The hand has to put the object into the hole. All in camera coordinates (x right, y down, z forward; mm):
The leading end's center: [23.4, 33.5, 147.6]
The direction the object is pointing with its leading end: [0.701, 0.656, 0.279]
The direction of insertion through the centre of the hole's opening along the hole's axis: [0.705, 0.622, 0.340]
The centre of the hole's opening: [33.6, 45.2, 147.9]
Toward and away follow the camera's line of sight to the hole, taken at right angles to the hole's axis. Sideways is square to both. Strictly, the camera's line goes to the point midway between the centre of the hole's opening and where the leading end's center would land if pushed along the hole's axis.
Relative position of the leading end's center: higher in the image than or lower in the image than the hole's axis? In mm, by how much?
Higher, 2.4 mm
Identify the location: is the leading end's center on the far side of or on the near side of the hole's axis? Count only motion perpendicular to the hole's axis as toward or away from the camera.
Far side
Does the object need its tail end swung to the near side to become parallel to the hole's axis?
Yes
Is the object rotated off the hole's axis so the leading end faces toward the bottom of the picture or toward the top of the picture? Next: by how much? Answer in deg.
Down, 1.9°
